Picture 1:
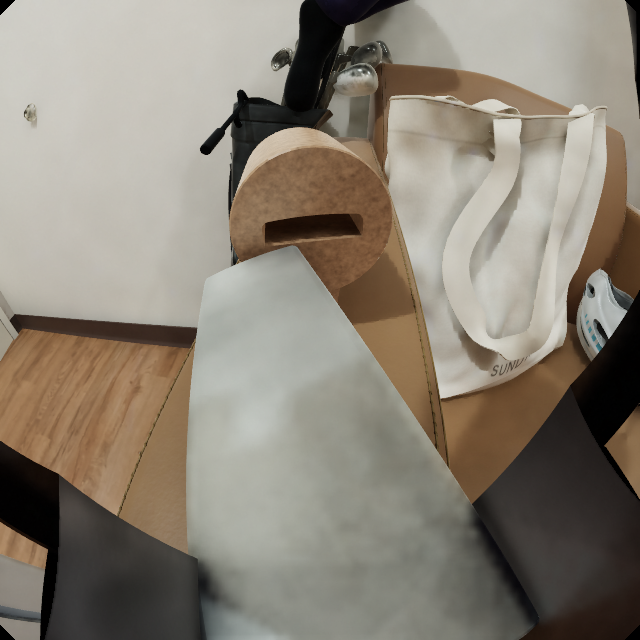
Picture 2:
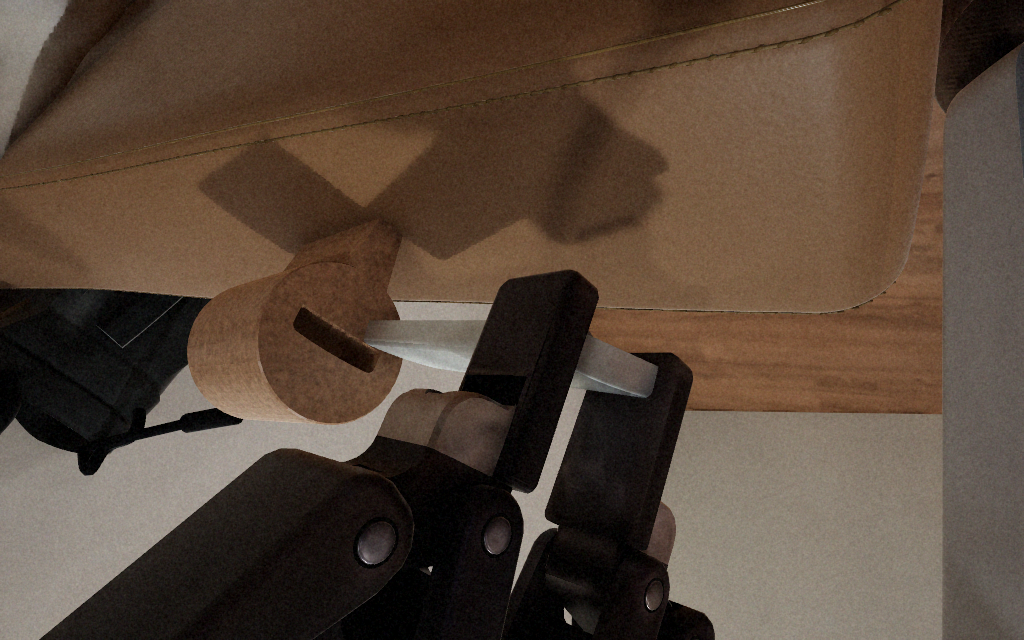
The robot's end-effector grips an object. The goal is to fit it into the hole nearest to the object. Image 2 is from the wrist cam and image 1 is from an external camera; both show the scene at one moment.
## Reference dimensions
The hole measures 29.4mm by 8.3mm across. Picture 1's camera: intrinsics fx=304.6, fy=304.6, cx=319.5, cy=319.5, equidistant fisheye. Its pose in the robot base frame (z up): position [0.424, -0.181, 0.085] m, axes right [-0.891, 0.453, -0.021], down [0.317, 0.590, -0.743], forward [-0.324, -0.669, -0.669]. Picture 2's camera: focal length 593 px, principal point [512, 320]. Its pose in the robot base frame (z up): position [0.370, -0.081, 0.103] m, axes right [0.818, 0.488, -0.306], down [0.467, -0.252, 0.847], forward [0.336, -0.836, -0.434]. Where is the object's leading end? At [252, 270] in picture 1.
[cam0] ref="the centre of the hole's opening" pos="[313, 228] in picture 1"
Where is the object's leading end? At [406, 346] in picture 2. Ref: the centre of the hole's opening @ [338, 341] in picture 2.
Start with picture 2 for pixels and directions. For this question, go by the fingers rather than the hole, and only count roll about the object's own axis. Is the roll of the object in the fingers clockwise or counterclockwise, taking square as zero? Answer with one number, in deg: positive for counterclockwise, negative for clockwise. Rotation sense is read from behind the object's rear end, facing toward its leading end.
10

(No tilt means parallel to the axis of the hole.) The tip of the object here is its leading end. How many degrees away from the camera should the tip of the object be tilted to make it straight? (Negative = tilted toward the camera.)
-13°

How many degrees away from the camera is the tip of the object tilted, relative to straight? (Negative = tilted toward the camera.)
13°

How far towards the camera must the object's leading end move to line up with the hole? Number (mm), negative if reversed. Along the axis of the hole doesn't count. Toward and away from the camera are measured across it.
20.0

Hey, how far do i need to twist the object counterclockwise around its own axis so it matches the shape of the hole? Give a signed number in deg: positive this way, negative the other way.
-10

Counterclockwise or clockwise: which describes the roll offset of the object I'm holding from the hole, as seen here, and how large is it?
Counterclockwise, 10°.

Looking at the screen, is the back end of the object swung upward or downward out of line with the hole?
downward
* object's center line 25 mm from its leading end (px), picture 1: [261, 311]
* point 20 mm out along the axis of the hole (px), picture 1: [323, 263]
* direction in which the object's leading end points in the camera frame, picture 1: [-0.27, -0.49, 0.83]
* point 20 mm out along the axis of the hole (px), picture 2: [376, 337]
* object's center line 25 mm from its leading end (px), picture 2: [443, 350]
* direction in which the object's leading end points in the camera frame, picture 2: [-0.57, 0.00, 0.82]
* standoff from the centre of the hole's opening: 5.9 mm
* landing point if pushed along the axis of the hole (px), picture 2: [395, 348]
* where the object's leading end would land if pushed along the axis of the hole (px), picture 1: [253, 260]

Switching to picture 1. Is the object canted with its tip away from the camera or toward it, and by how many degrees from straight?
Tip away from the camera, 11°

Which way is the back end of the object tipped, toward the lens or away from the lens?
Toward the lens
